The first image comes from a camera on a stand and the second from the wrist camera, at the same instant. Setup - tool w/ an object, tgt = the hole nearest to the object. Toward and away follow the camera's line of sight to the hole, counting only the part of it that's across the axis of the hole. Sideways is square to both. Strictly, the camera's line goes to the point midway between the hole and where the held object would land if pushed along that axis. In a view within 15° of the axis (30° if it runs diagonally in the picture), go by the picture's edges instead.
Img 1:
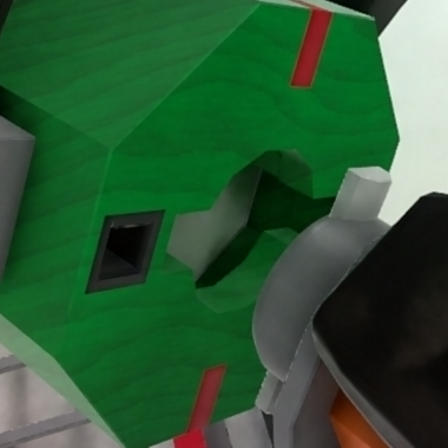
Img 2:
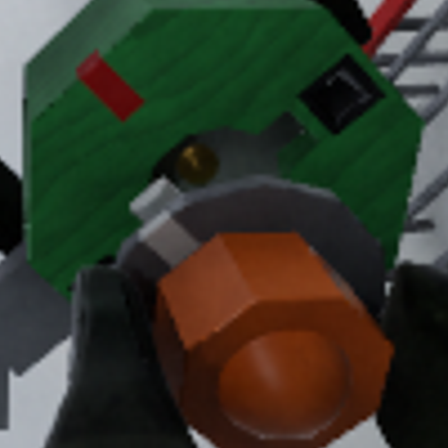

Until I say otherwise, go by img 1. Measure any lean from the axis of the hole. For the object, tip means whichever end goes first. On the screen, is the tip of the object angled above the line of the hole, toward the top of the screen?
Yes
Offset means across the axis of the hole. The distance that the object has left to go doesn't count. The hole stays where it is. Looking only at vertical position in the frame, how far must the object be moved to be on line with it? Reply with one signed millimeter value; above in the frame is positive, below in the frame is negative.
+2 mm
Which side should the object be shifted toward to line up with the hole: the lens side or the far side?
the far side
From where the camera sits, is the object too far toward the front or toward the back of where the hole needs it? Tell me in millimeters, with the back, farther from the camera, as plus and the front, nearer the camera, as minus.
-5 mm
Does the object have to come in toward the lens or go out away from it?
out
